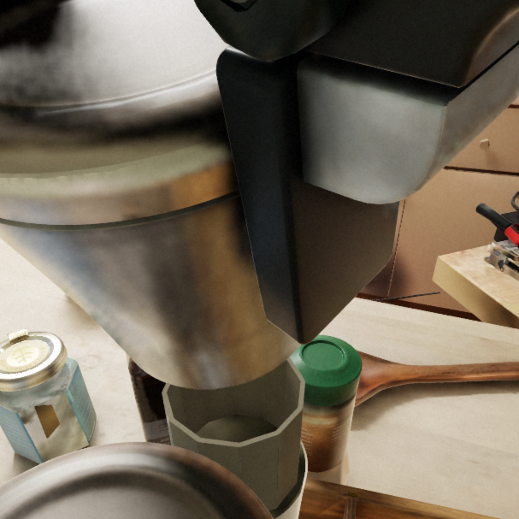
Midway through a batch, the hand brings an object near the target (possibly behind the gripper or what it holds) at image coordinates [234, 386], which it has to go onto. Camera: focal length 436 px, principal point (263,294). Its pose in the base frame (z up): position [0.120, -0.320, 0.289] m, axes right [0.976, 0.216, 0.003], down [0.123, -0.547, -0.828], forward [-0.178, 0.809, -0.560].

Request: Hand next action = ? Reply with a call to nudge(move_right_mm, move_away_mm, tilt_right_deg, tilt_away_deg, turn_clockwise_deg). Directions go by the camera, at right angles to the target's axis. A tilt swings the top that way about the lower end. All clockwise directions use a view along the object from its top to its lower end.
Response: nudge(3.1, 6.0, 8, 16, 0)

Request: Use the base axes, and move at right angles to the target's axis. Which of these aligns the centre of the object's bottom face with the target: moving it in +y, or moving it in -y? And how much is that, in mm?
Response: 7 mm +y

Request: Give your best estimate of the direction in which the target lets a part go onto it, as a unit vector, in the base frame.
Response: [0.00, 0.00, -1.00]

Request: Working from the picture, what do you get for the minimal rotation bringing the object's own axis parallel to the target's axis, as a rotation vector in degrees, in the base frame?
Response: [-17, 3, 0]

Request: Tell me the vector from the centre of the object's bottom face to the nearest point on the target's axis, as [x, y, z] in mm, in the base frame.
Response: [1.0, 6.7, 0.0]
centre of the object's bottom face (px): (217,300)
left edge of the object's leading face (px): (119,315)
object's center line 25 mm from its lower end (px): (193,221)
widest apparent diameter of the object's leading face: 202 px
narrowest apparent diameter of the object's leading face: 154 px
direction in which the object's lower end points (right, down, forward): [0.12, 0.63, 0.77]

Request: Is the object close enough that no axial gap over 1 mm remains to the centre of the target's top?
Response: no
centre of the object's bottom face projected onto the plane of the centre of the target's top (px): (224,402)
